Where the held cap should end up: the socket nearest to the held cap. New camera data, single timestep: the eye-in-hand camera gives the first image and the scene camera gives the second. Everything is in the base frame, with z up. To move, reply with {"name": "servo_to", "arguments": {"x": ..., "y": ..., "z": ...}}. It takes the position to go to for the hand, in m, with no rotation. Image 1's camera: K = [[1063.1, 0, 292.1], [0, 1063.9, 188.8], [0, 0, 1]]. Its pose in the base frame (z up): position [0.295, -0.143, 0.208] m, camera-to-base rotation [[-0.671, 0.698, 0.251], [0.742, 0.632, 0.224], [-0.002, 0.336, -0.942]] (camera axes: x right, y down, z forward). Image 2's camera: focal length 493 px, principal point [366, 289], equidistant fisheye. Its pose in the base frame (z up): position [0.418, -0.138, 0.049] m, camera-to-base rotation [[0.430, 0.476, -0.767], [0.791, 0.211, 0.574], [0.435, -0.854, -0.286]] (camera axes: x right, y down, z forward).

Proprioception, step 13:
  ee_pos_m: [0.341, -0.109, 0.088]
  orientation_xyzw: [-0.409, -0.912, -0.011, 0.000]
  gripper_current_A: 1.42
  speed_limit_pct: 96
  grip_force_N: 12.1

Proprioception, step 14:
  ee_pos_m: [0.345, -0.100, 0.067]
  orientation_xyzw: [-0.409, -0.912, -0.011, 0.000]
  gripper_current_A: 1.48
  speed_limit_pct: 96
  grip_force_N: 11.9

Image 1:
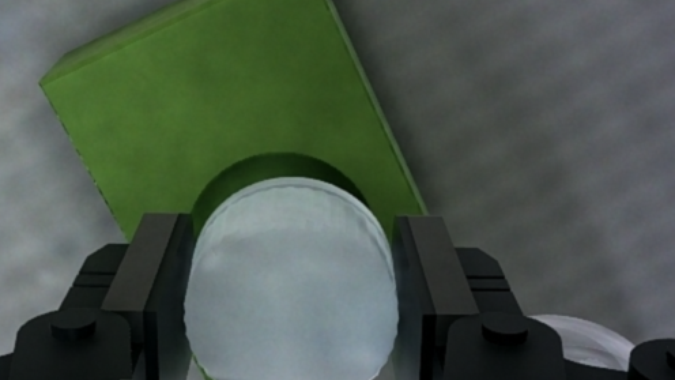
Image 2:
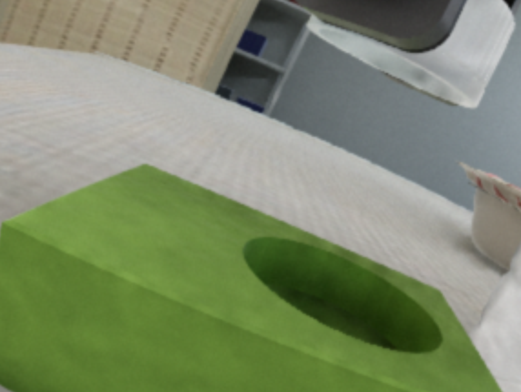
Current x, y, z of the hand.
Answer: [0.345, -0.100, 0.067]
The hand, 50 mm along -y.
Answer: {"name": "servo_to", "arguments": {"x": 0.345, "y": -0.150, "z": 0.067}}
